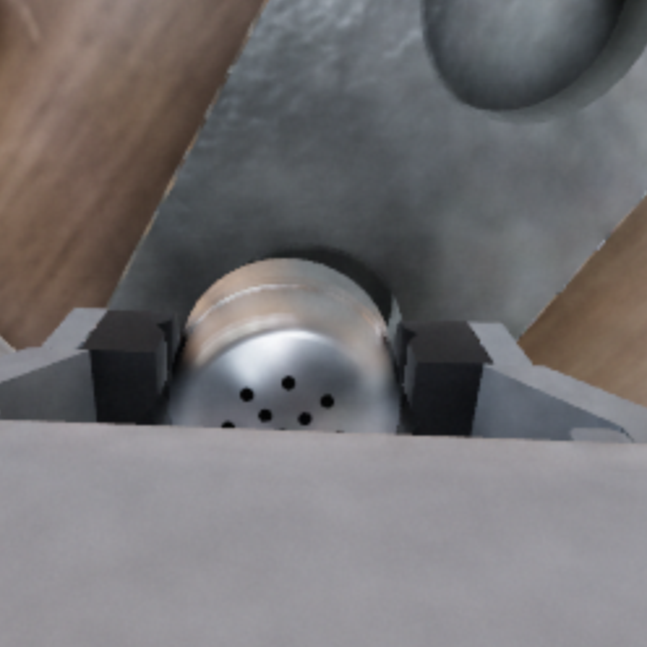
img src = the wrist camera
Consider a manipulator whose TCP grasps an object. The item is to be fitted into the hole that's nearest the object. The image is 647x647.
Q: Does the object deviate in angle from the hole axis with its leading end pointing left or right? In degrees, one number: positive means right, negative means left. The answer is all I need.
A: -1
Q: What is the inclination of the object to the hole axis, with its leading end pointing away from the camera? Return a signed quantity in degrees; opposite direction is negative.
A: 4
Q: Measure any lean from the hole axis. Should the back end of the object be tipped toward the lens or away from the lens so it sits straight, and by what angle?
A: Away from the lens, 4°
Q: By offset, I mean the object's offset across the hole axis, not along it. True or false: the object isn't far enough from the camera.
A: True
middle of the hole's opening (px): (305, 335)
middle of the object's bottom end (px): (285, 360)
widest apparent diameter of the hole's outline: 190 px
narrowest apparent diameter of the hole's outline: 170 px
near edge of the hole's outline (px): (308, 243)
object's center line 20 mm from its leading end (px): (283, 425)
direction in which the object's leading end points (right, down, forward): [0.02, -0.43, 0.90]
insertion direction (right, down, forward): [0.03, -0.49, 0.87]
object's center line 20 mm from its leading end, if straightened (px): (281, 433)
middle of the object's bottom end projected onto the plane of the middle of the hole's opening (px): (287, 322)
